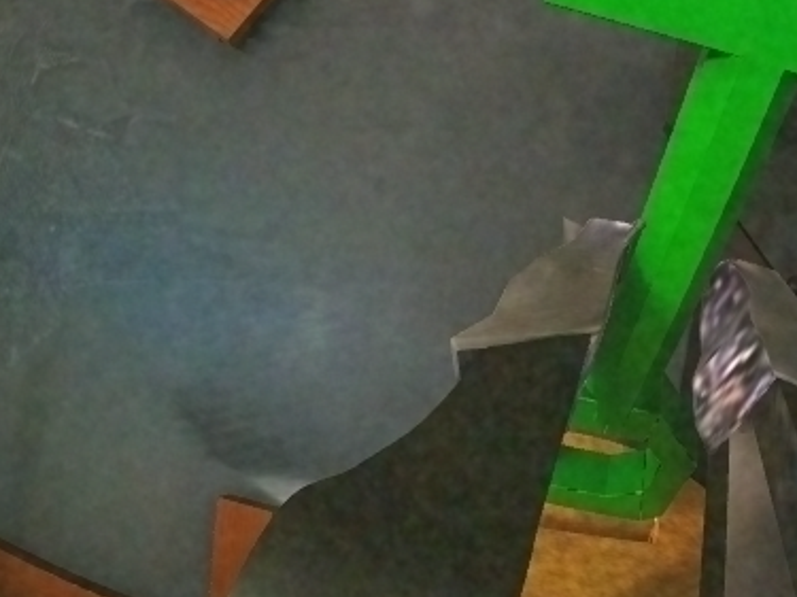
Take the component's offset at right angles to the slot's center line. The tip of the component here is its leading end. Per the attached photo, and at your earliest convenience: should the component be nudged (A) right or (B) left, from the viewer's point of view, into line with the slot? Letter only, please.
A

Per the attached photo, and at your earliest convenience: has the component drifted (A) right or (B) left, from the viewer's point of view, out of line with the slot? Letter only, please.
B

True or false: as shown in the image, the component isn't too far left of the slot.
False

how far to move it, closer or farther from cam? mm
farther, 5.0 mm

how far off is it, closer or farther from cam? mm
closer, 5.0 mm

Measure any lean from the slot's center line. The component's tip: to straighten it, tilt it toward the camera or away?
Toward, by 26°.

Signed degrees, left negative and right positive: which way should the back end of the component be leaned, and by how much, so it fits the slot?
-6°

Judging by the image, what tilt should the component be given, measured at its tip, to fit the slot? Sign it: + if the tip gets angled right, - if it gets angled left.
6°
